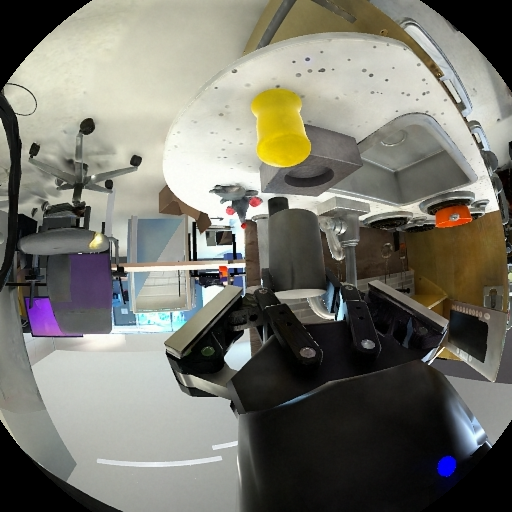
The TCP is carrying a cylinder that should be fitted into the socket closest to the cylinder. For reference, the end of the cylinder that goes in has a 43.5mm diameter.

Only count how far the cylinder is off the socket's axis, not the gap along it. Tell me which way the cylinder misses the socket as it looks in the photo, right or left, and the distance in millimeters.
Left, 19 millimeters

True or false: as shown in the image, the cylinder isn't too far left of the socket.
False

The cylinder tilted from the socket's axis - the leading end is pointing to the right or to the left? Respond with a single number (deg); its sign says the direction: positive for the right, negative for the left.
-1

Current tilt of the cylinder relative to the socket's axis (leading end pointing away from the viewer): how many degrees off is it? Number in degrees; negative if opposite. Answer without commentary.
+15

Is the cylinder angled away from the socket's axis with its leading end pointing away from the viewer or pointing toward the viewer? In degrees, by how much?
15 deg away

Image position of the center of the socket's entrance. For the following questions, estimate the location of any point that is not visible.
(309, 177)

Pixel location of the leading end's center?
(292, 221)

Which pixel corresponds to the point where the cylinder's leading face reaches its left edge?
(267, 224)

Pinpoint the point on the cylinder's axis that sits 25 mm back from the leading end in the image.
(295, 249)

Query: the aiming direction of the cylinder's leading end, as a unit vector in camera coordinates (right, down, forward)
[-0.01, -0.94, 0.35]

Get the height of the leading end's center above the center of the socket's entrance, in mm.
40

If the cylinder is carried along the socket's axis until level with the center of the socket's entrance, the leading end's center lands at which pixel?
(287, 179)

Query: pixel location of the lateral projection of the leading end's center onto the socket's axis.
(315, 219)
